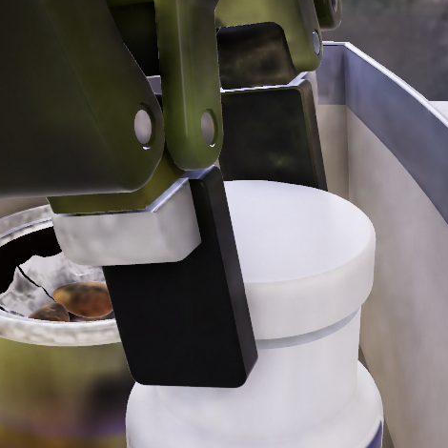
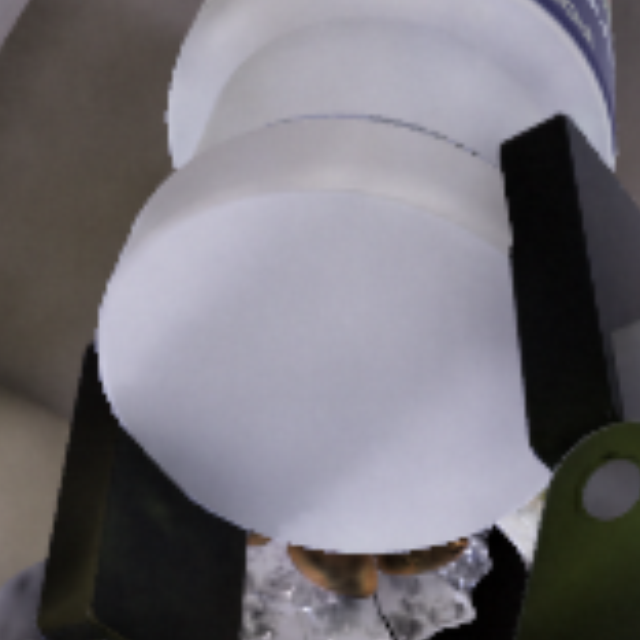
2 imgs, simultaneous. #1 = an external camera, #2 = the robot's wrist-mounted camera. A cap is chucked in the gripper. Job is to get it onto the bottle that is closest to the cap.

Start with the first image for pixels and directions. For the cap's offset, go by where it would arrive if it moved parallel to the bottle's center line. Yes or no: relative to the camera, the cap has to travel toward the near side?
Yes
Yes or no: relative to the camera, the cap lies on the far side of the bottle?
Yes
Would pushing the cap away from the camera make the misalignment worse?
Yes
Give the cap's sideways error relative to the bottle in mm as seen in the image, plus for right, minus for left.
-1 mm
